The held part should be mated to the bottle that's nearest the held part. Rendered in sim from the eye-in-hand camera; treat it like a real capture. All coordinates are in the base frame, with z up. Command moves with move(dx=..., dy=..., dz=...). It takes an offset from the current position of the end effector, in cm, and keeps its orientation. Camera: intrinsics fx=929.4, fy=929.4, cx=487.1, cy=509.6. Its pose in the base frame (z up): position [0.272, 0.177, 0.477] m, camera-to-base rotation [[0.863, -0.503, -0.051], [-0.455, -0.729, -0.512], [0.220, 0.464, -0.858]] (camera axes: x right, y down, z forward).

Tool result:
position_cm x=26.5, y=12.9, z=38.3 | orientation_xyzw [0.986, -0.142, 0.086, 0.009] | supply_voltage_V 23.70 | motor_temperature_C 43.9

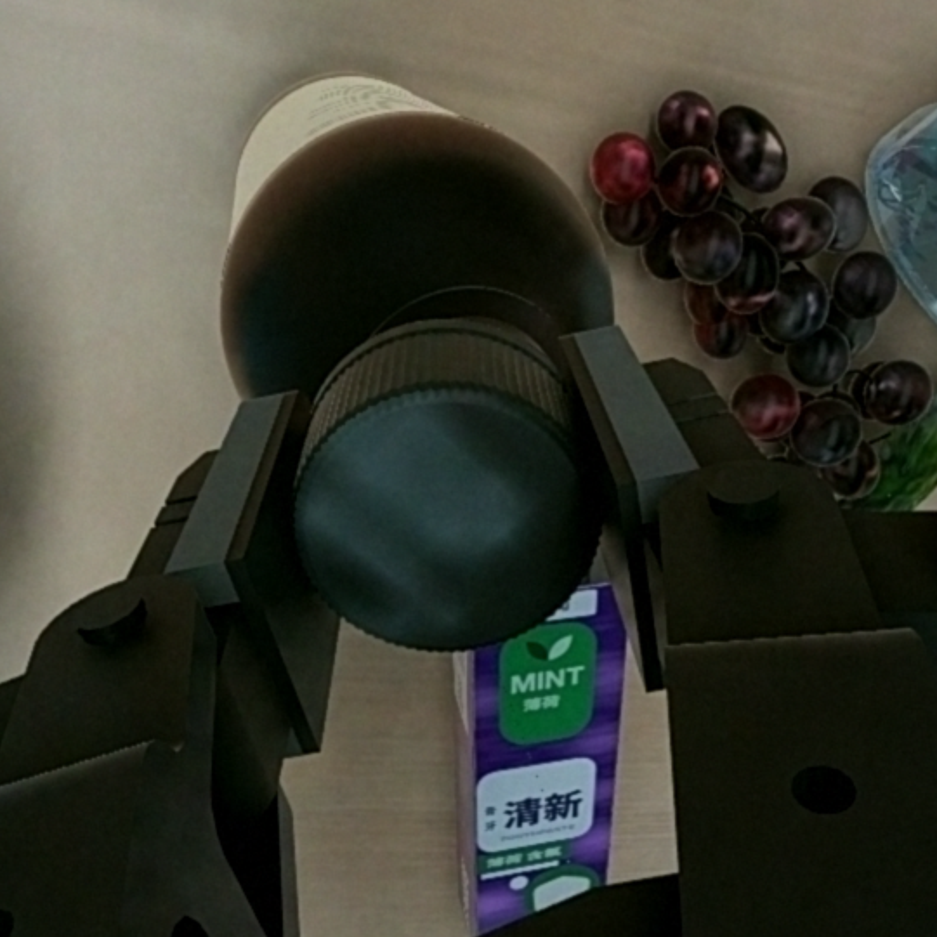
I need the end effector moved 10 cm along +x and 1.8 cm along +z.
move(dx=10.0, dy=0.0, dz=1.8)
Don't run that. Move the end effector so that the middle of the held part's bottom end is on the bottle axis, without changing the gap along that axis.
move(dx=0.4, dy=-0.6, dz=0.0)
